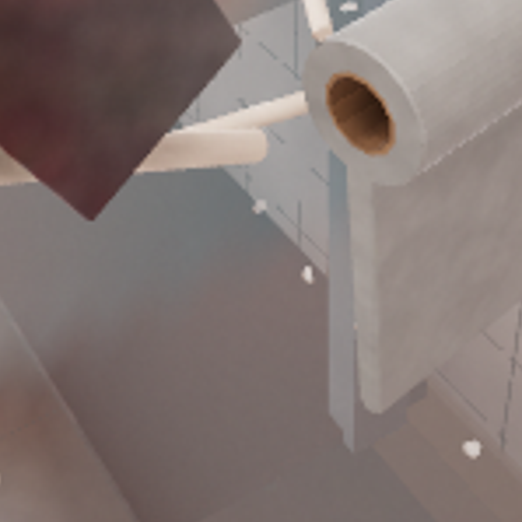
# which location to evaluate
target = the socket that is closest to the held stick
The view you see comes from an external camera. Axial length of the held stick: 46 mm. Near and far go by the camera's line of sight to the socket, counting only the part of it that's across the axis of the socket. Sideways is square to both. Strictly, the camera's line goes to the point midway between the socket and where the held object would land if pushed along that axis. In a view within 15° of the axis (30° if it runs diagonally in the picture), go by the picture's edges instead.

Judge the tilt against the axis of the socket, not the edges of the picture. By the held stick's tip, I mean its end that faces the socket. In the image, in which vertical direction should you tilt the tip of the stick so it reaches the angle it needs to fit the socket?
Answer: Up
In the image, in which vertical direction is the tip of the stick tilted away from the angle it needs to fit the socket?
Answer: Down
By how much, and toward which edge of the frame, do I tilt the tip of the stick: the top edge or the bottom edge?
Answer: 18° toward the top edge
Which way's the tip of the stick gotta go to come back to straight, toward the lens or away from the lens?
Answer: Toward
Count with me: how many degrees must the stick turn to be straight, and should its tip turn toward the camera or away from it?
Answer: 22 degrees, toward the camera.
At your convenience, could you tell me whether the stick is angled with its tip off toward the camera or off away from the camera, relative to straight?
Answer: Away
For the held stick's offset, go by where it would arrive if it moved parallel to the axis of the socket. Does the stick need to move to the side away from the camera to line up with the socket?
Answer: No
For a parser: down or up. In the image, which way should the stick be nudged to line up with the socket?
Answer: down
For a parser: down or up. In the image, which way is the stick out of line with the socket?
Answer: up
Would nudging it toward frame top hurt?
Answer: Yes
